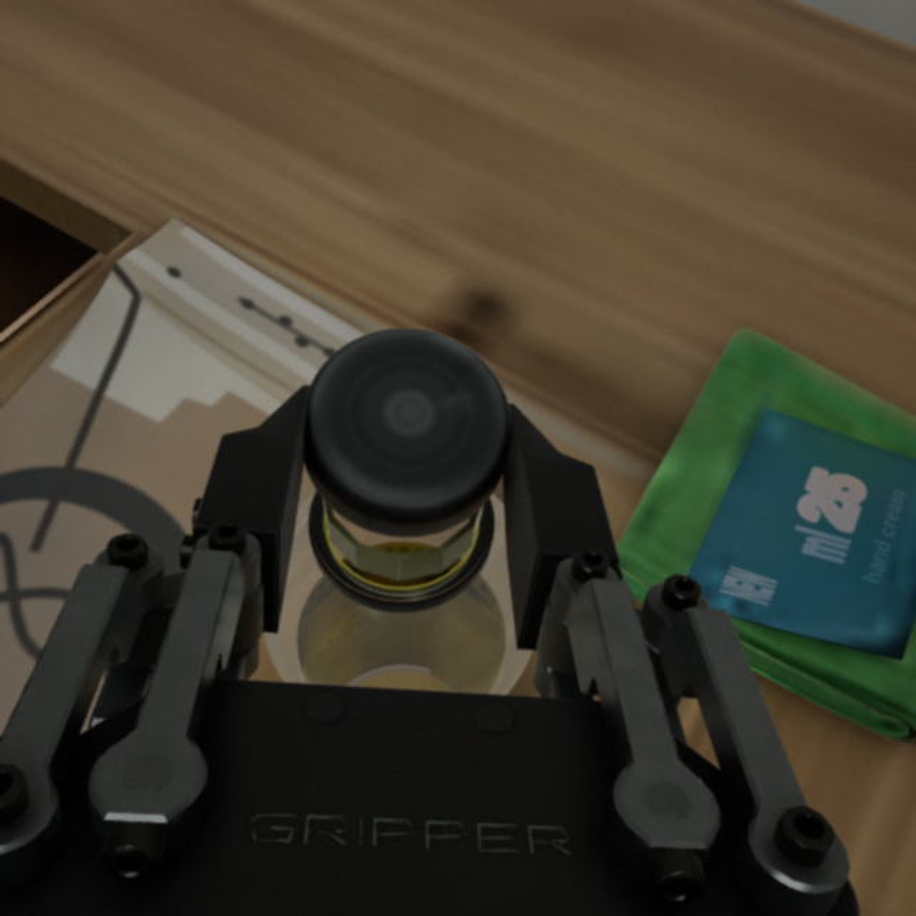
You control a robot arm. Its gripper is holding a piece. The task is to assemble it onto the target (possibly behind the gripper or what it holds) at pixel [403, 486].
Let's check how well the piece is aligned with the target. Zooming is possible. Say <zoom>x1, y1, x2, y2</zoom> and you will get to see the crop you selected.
<zoom>190, 270, 500, 580</zoom>
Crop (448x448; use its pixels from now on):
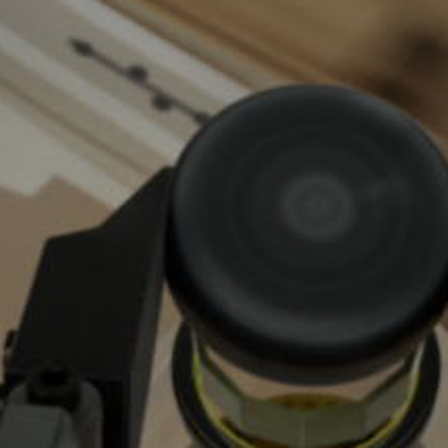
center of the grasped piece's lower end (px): (311, 247)
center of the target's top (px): (309, 313)
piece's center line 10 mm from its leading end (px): (315, 217)
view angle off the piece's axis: 24°
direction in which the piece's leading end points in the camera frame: [-0.11, 0.38, 0.92]
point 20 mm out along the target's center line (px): (310, 237)
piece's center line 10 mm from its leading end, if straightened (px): (311, 205)
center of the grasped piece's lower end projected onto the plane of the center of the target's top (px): (310, 311)
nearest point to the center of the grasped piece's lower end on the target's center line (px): (310, 250)
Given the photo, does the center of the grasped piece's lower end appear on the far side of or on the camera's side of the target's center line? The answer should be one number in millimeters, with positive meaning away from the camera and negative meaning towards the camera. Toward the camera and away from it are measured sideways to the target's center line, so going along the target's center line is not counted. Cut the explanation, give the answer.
0.4
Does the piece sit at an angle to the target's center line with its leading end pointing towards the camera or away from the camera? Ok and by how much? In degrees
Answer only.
10° away
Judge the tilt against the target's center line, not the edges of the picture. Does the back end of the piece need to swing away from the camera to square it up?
Yes
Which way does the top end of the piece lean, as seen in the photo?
Right
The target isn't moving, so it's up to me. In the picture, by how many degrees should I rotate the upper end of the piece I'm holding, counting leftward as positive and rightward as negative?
3°
